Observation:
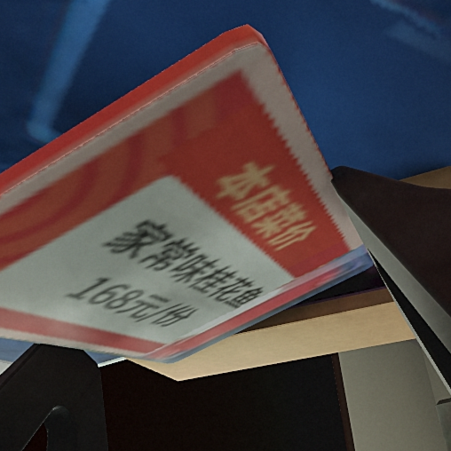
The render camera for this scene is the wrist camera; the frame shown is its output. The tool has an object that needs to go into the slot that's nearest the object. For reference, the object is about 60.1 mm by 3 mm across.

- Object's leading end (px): (267, 311)
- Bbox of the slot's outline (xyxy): [160, 253, 394, 334]
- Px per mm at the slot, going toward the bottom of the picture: 3.6
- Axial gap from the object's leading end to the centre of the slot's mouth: 2 mm
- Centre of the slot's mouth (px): (265, 296)
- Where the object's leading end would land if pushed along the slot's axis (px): (270, 314)
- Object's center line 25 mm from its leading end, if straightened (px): (229, 277)
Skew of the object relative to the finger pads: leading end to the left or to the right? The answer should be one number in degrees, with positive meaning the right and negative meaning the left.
0
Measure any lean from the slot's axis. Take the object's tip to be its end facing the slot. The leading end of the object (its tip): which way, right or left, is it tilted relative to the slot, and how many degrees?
Left, 2°
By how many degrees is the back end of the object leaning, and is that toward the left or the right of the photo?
2°, toward the right.
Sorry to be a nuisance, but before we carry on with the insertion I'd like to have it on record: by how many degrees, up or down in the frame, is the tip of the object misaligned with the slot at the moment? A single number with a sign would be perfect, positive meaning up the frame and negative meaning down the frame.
+9°
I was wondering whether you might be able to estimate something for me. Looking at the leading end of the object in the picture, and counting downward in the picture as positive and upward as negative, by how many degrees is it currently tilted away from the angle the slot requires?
-9°
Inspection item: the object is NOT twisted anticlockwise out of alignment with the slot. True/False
False
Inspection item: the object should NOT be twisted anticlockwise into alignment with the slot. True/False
True
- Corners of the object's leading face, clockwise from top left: (170, 353), (367, 255), (373, 266), (174, 363)
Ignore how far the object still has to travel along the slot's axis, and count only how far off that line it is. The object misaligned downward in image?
Yes
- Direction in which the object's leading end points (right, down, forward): [0.41, 0.36, 0.84]
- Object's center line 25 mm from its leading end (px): (233, 294)
